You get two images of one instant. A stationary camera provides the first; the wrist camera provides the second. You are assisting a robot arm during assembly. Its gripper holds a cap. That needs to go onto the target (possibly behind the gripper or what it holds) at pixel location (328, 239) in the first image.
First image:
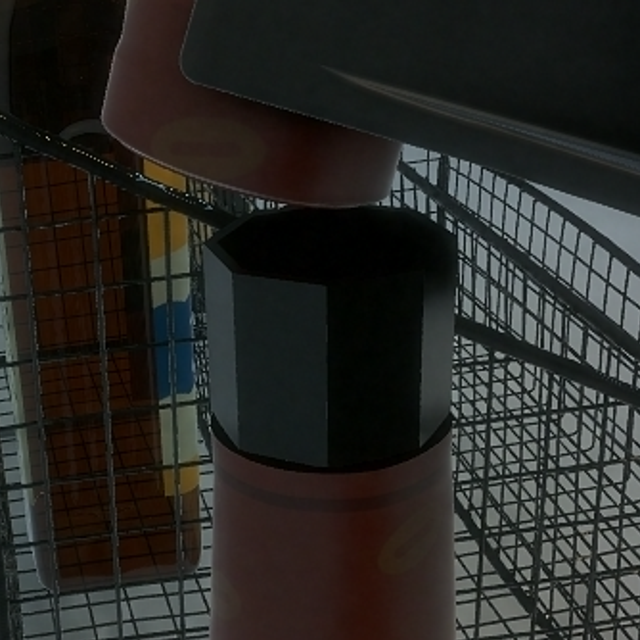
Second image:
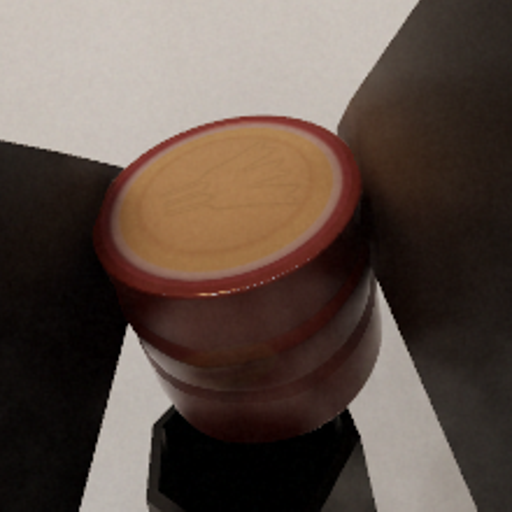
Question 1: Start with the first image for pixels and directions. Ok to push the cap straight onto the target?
Not yet. Swing the cap's top 18 degrees to the left and 4 degrees nearer to the camera, pivoting on its bottom. Move the cap 9.2 mm to the right and 2.2 mm nearer to the camera. Then push it straight on.
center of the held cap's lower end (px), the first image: (240, 165)
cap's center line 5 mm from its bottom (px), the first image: (253, 119)
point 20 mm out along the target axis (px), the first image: (327, 50)
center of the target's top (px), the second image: (248, 430)
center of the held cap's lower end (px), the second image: (264, 322)
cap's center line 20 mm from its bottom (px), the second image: (231, 213)
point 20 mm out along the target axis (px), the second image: (211, 282)
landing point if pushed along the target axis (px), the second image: (276, 374)
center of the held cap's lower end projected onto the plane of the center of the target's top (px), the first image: (242, 236)
